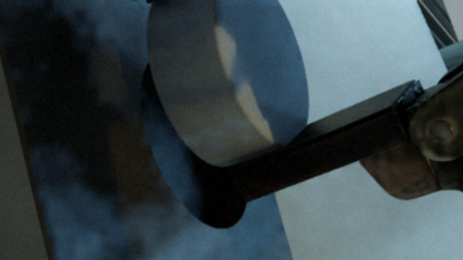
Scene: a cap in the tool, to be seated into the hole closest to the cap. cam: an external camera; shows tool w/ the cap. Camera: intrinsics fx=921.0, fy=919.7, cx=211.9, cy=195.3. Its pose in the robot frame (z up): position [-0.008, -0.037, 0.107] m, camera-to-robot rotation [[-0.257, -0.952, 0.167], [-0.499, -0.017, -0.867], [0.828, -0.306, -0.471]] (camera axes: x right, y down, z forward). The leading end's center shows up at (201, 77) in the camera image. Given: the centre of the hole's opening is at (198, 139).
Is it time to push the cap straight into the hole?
No. Swing the cap's rear end 4° up in the image, pivoting on its leading end. Move the cap 12.0 mm down in the image and 0.6 mm farther from the camera. Then guide it straight in.
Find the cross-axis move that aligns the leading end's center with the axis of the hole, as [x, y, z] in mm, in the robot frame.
[-11.3, -4.0, 0.0]
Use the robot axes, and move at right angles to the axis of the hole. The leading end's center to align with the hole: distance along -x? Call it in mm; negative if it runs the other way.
11.3
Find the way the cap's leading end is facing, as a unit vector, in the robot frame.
[0.07, -0.01, -1.00]
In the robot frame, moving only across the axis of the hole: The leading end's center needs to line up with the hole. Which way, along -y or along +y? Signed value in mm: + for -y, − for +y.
4.0
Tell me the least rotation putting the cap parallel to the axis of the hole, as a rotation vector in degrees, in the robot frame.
[0, 4, 0]
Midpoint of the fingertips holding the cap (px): (205, 80)
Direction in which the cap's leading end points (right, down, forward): [-0.84, 0.24, 0.49]
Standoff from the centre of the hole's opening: 6.8 mm
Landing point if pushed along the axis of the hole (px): (175, 88)
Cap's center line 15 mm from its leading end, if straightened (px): (262, 50)
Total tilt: 4°
